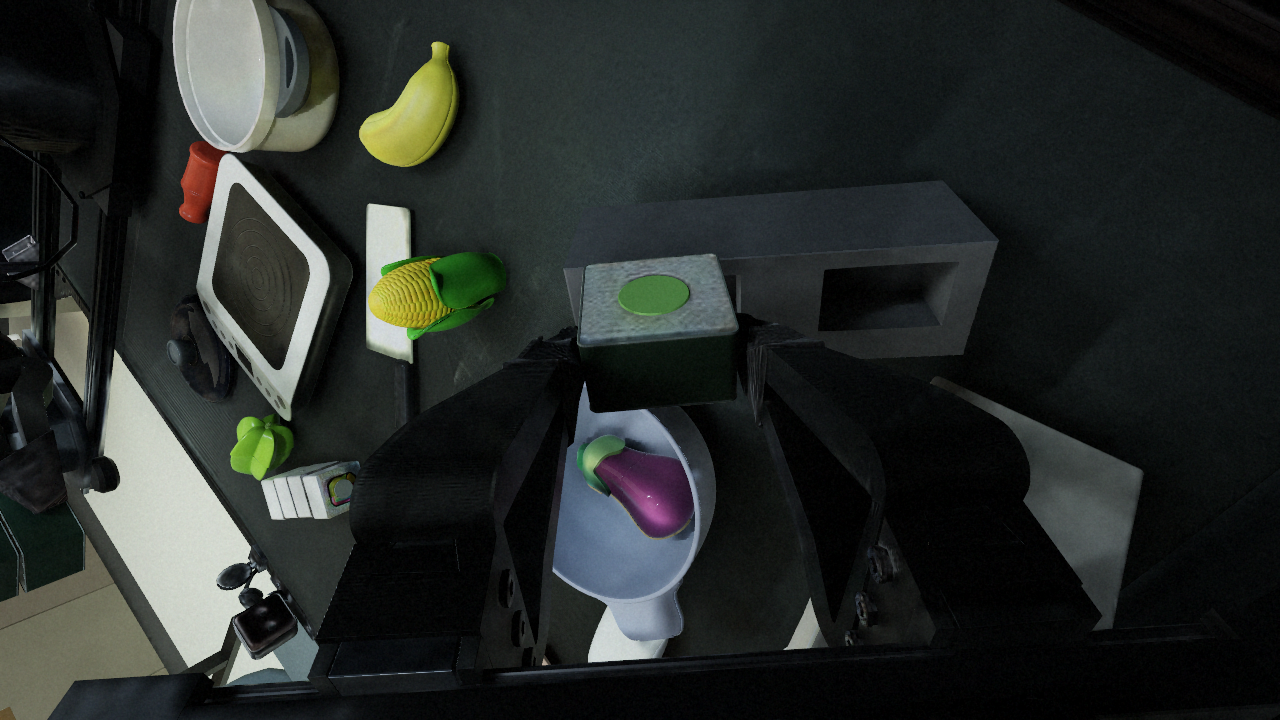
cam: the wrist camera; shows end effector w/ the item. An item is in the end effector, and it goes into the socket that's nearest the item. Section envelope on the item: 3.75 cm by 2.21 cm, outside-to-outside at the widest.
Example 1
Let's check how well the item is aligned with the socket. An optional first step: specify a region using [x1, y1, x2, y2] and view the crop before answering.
[400, 60, 760, 420]
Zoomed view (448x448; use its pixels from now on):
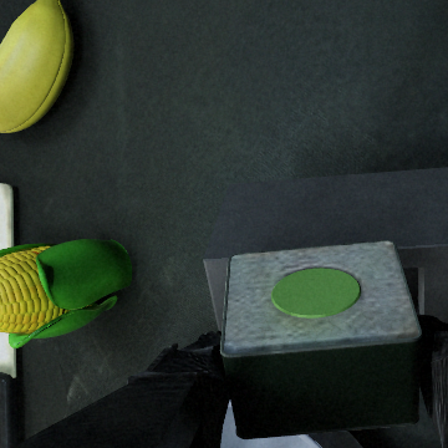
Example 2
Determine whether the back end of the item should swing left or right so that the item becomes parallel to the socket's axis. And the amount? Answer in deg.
left, 6 deg
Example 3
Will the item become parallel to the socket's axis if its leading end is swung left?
no
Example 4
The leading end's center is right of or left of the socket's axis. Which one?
left
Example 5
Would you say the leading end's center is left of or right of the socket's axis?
left
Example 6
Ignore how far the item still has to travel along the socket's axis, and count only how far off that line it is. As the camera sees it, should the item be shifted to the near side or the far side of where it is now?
the far side
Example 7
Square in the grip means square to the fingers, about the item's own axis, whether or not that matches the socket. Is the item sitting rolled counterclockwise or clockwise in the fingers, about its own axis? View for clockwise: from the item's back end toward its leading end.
counterclockwise
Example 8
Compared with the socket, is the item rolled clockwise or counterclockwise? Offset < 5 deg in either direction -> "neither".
neither
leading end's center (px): (314, 286)
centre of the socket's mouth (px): (349, 310)
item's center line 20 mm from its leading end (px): (319, 337)
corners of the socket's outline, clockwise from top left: (270, 275), (424, 266), (424, 343), (281, 349)
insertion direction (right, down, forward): [0.07, -0.62, 0.78]
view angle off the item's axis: 32 deg
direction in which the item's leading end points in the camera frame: [-0.04, -0.63, 0.78]
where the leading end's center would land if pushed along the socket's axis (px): (317, 252)
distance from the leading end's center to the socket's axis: 19.3 mm
